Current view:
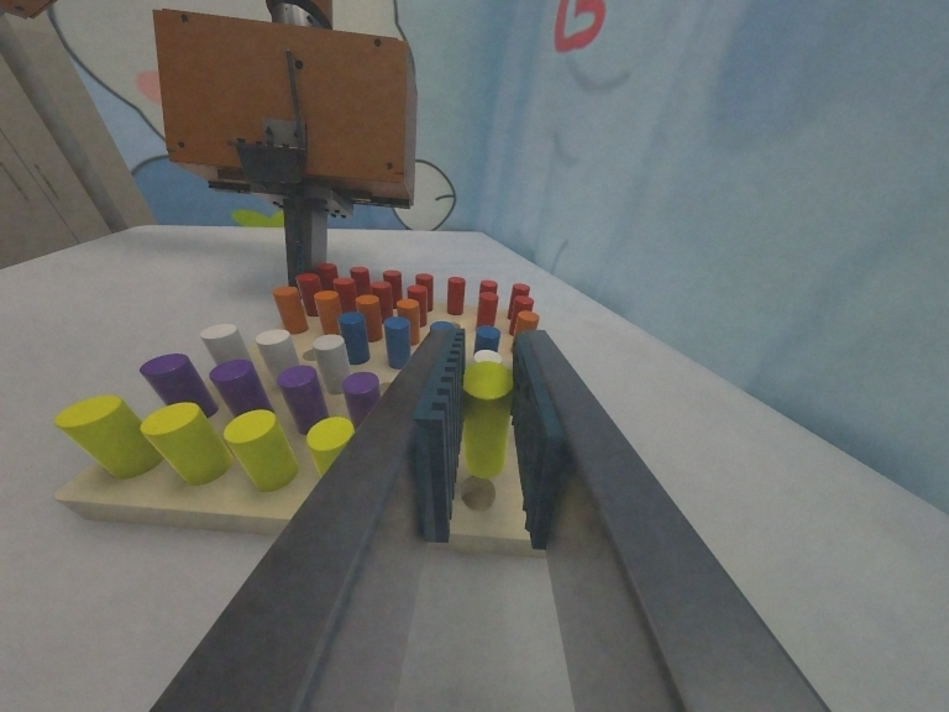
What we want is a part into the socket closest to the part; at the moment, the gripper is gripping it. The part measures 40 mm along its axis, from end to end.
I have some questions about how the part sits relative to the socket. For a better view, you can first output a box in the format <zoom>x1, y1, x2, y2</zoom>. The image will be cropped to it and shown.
<zoom>360, 320, 590, 550</zoom>
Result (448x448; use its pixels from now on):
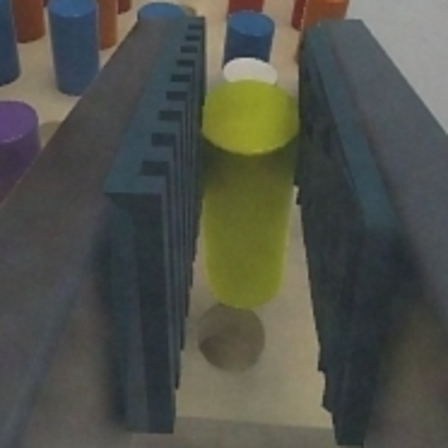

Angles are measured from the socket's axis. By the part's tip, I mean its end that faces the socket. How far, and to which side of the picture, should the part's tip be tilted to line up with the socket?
5° to the left

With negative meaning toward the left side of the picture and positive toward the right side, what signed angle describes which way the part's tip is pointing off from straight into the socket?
+5°

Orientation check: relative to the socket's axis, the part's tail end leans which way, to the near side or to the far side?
Near side

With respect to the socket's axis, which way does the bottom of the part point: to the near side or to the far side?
Far side
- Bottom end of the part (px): [244, 271]
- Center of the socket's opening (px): [230, 334]
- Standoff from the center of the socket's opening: 21.4 mm
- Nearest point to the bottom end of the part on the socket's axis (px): [242, 272]
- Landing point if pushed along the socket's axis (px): [232, 334]
